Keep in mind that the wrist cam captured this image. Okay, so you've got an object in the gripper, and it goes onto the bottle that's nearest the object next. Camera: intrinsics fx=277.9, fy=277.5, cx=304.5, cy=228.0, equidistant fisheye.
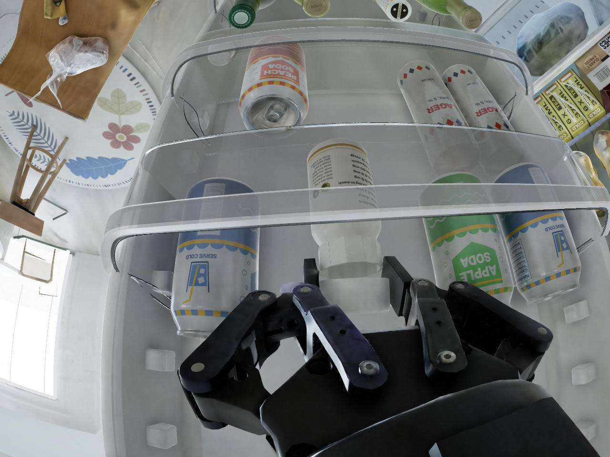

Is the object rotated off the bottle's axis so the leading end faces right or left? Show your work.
Leading end at (351, 281)
10 mm back along its center line: (352, 298)
If it were straight, that would be at (352, 297)
The difference has a component of 0.9 px left
At about 1.73 px/mm, that's 0.9 / 1.73 = 0.5 mm
Its tail end leans asin(0.5 / 10) = 3° that way, so its leading end points right
=> right
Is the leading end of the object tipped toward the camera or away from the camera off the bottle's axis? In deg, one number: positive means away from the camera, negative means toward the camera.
-9
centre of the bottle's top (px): (351, 272)
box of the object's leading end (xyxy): [313, 277, 389, 284]
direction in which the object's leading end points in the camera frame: [-0.01, -0.96, 0.27]
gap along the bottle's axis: 5.7 mm
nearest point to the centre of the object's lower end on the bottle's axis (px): (352, 281)
